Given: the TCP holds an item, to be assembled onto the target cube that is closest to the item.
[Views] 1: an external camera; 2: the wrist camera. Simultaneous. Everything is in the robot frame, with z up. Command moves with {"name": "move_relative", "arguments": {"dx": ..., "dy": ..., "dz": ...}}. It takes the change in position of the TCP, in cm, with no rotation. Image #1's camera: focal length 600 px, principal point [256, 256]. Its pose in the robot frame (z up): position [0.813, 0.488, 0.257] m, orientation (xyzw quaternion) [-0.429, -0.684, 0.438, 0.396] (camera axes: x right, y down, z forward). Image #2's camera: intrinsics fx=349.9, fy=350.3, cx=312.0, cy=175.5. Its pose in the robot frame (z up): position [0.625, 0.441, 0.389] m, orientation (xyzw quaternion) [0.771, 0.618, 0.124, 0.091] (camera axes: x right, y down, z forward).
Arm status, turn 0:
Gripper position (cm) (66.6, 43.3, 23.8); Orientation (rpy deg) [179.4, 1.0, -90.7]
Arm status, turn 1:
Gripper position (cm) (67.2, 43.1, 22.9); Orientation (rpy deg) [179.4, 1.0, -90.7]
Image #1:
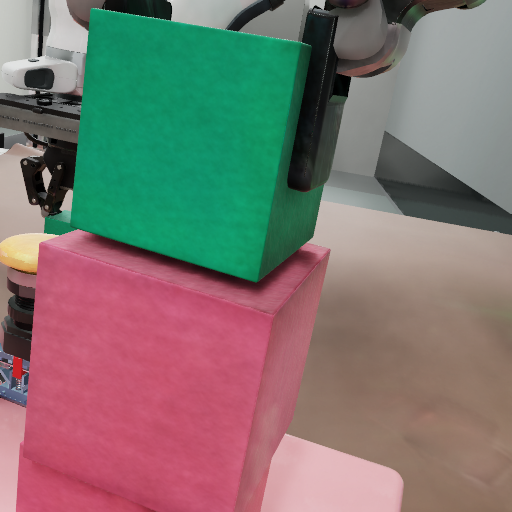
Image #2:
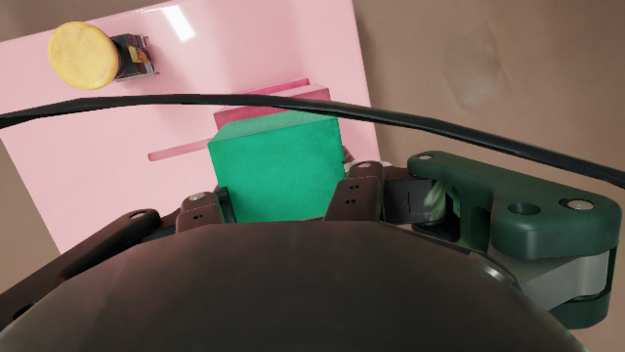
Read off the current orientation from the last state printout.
[179.4, 1.0, -90.7]
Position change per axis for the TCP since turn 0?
(0.6, -0.2, -0.9)
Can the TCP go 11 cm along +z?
{"name": "move_relative", "arguments": {"dx": 0.0, "dy": 0.0, "dz": 11.0}}
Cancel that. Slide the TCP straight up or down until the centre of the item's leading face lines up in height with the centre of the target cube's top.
{"name": "move_relative", "arguments": {"dx": 0.0, "dy": 0.0, "dz": -0.3}}
